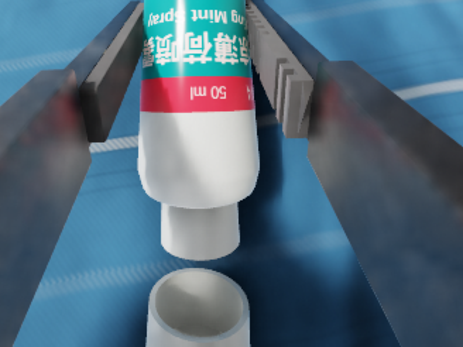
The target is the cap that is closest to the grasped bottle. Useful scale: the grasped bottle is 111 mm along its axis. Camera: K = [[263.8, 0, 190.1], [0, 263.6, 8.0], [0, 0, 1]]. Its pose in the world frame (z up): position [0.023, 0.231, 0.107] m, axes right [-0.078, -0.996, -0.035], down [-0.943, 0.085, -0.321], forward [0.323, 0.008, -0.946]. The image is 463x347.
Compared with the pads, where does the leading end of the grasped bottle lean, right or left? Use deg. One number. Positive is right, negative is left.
0
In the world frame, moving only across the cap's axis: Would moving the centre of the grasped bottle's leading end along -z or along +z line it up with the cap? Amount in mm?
0.1 mm +z
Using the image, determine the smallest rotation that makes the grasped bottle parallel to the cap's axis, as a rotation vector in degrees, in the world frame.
[0, 0, -3]
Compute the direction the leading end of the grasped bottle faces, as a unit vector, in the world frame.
[-1.00, 0.06, -0.01]
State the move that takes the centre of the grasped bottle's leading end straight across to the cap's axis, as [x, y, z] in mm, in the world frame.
[0.0, 0.1, 0.1]
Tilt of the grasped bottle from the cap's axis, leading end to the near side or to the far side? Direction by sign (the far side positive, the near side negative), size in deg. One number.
0
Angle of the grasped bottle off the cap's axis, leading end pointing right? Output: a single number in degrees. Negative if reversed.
3
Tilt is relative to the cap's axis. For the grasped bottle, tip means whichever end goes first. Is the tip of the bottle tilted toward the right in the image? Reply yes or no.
yes
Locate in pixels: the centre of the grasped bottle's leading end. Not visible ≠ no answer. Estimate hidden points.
(200, 237)
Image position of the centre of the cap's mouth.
(198, 298)
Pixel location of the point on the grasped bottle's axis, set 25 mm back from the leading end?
(197, 133)
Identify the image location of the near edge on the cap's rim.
(197, 337)
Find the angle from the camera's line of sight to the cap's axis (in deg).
61
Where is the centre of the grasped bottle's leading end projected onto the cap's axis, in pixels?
(199, 237)
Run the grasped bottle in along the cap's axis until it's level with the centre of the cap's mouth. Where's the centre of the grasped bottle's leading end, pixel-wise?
(199, 298)
